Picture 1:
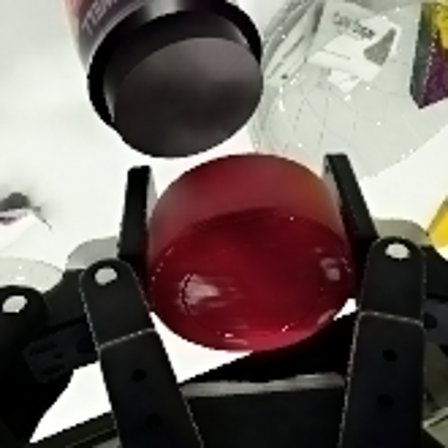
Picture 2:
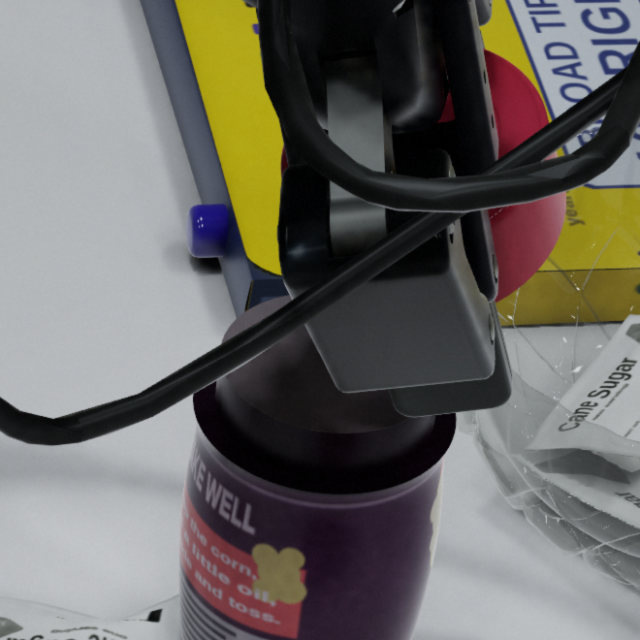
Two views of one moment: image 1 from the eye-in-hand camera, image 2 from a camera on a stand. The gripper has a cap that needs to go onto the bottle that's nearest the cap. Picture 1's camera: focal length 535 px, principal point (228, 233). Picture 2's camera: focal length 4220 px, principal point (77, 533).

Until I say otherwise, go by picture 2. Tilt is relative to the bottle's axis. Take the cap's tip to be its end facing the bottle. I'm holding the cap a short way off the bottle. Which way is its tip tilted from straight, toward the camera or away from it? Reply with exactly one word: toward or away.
away
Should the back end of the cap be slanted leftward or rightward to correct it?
It should be slanted rightward.
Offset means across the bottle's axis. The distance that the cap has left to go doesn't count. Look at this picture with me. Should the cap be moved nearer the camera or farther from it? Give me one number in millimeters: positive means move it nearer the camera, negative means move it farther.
+4 mm
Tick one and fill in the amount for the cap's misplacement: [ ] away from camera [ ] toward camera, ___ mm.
Away from camera, 4 mm
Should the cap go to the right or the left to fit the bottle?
It should go to the left.
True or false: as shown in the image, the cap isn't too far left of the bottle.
True
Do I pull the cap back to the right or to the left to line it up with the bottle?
left
